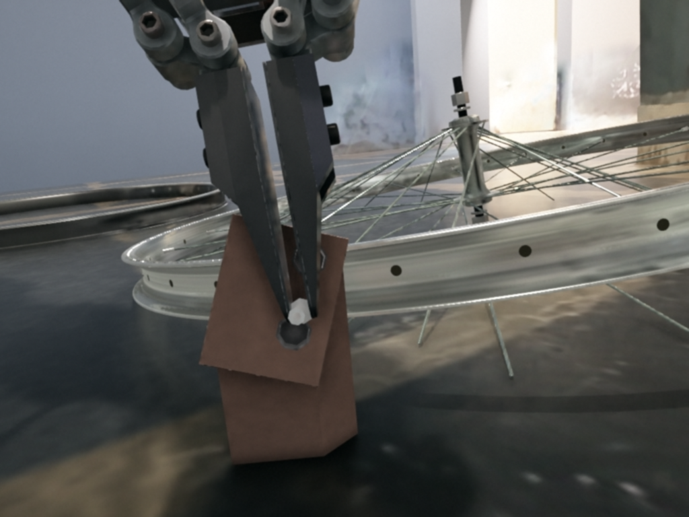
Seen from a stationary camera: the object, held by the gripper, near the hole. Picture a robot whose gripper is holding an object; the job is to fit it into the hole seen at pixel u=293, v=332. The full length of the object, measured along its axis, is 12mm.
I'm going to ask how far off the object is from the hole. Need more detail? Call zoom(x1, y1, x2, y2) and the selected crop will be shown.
zoom(240, 250, 370, 380)
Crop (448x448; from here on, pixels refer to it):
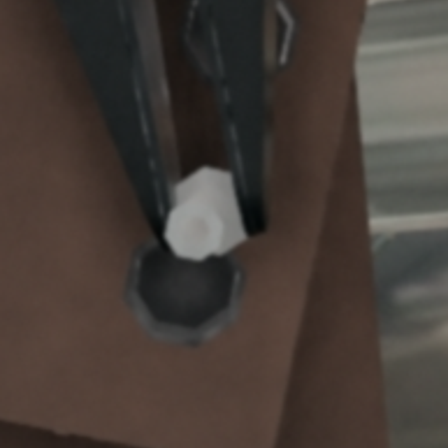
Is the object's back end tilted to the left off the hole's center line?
yes
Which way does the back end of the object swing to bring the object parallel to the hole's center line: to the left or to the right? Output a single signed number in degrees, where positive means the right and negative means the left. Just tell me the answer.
7
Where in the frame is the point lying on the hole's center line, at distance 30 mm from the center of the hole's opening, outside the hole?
(182, 331)
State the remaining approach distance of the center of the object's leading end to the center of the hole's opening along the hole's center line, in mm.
Hard to tell when looking along the axis: roughly 11 to 27 mm. A side view would settle it.
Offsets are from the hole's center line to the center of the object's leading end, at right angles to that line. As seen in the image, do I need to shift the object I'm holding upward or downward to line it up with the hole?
downward
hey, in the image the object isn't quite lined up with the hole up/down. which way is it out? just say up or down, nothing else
up
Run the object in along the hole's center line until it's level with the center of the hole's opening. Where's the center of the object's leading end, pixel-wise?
(211, 193)
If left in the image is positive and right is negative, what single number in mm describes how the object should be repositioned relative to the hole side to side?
+2.2 mm
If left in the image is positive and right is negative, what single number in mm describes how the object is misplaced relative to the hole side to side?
-2.2 mm
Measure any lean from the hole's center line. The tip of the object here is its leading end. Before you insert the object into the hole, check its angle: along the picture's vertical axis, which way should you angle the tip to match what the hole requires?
Down
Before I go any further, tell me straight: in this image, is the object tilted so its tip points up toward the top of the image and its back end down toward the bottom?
Yes
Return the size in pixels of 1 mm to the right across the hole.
12.2
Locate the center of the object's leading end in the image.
(214, 208)
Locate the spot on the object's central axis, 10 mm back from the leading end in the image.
(198, 226)
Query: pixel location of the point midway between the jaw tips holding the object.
(221, 267)
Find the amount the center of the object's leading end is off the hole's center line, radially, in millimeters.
7.9 mm
